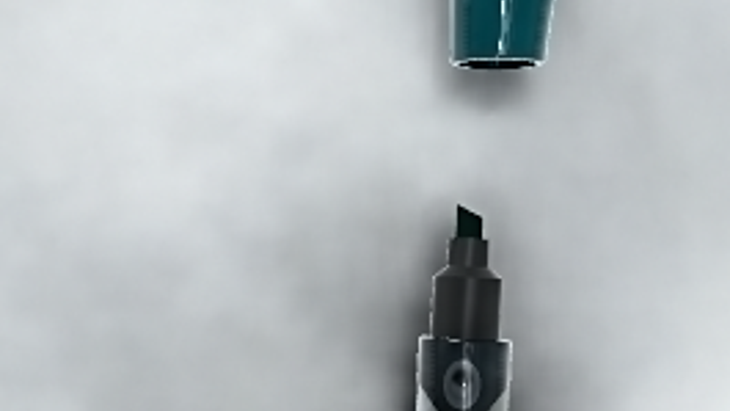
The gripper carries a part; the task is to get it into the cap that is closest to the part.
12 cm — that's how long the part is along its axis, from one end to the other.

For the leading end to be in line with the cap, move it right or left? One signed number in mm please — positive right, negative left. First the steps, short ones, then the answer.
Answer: Leading end at [465, 205], cap at [497, 64]
Gap along the axis ≈ 25.1 mm
Pushed straight in, it lands at [473, 63]
Its miss has a component of 23.7 px left
Scale that way ≈ 5.78 px/mm
Offset = 23.7 / 5.78 = 4.1 mm
Answer: +4.1

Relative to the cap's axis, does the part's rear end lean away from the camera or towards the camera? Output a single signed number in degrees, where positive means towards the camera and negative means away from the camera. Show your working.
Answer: If it were straight, the part would be seen about 92° from end-on
It's seen about 84° from end-on
Its rear end leans 92 - 84 = 8° towards the camera, so its leading end points away from the camera
Answer: +8
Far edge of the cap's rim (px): [496, 68]
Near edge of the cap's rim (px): [498, 59]
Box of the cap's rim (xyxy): [458, 59, 537, 68]
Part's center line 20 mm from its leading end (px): [461, 315]
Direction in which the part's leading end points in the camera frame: [0.04, -1.00, -0.02]
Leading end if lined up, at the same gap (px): [488, 205]
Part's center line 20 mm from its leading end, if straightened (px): [459, 313]
